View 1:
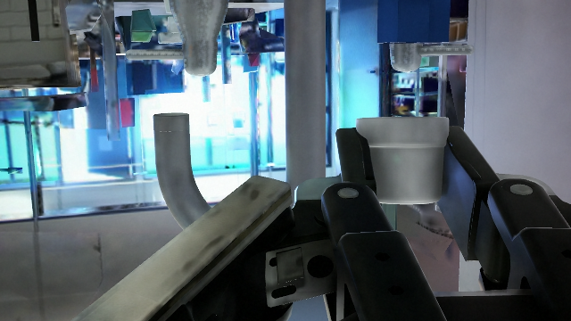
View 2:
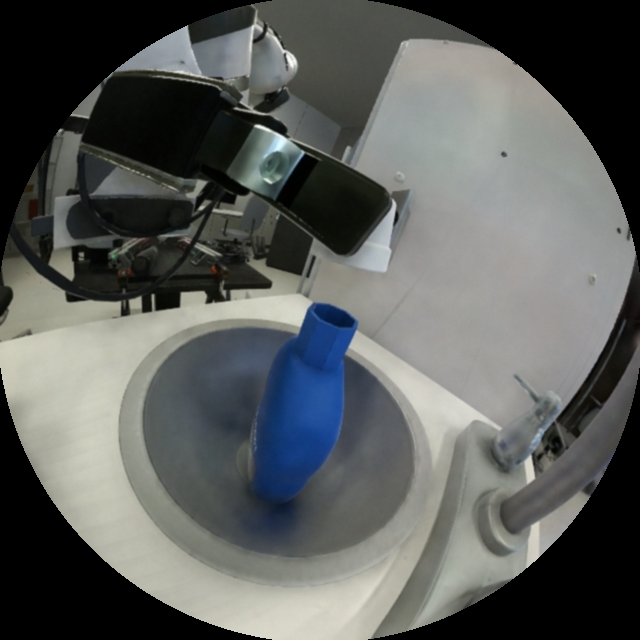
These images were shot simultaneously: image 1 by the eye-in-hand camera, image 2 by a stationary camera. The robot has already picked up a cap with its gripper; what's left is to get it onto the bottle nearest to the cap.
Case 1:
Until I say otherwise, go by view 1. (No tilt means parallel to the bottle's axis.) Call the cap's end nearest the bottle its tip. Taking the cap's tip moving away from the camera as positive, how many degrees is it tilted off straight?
8°
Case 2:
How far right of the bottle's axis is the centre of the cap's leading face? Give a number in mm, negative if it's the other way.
-2.5
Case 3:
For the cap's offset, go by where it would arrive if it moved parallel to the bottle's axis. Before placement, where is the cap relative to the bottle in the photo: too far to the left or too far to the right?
It's too far to the left.
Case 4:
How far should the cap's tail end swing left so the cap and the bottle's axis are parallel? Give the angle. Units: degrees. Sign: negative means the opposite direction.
+1
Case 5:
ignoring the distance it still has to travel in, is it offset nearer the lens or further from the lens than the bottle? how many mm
nearer the lens, 2.2 mm
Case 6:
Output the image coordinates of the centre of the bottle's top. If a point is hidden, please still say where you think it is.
(412, 43)
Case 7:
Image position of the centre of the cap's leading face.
(401, 118)
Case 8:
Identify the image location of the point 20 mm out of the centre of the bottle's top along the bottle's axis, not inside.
(410, 115)
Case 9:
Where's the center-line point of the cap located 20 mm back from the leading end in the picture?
(401, 189)
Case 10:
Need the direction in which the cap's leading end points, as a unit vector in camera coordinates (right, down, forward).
[0.00, -1.00, -0.03]
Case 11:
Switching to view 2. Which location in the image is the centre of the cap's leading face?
(348, 261)
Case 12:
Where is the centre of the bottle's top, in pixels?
(334, 315)
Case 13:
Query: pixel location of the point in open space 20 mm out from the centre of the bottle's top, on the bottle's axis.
(354, 264)
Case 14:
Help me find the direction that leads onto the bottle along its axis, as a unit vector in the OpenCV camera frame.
[-0.33, 0.85, 0.41]
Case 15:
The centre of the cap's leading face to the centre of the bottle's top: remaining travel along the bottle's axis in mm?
20.5 mm
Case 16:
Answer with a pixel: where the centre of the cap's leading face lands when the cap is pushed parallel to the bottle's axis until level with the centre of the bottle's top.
(327, 315)
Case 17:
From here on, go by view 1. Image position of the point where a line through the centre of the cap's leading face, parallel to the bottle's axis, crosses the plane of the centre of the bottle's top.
(403, 43)
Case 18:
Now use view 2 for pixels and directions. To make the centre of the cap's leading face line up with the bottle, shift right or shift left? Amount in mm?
right, 2.3 mm
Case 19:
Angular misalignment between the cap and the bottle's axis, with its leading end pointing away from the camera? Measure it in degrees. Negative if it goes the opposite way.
-1
